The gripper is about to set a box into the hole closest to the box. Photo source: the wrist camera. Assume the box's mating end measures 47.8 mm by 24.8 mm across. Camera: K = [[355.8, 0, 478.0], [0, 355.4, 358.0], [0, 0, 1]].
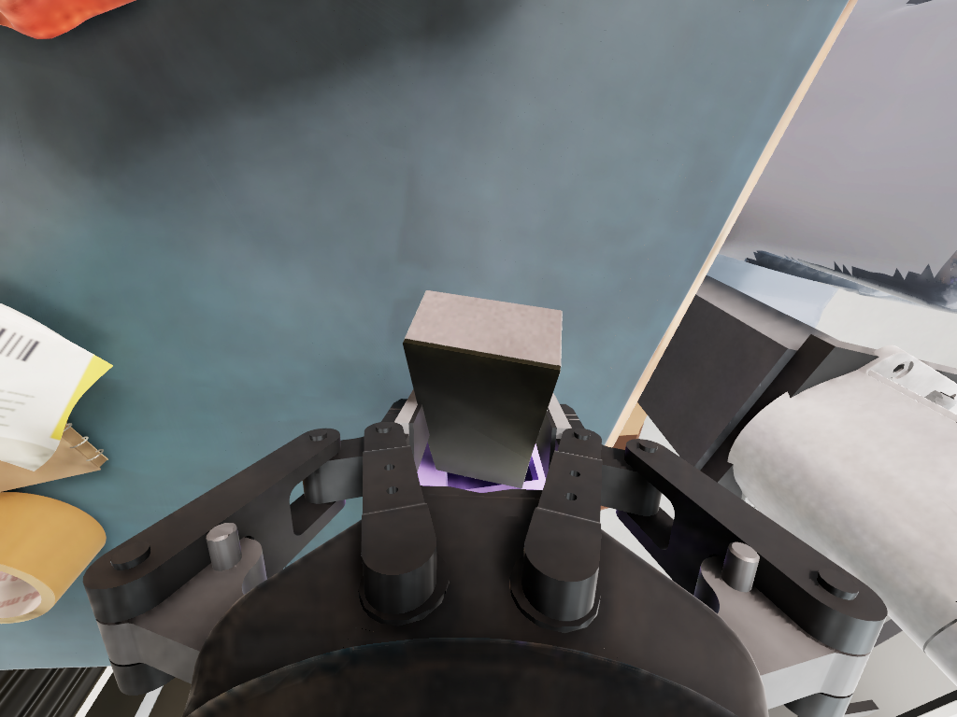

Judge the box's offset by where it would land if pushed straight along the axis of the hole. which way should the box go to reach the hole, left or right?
right
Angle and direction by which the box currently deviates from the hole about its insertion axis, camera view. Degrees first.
20° clockwise
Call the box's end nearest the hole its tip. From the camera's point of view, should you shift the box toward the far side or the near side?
The near side
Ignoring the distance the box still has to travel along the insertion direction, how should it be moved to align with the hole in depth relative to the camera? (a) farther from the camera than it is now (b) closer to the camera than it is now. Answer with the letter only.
b
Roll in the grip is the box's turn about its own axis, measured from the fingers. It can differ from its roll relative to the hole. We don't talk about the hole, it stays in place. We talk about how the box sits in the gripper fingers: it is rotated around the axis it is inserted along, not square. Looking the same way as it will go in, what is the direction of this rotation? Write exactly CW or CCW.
CW
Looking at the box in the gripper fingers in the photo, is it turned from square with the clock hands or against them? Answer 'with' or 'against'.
with
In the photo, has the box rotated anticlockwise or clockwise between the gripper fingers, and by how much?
It has rotated 10° clockwise between the fingers.
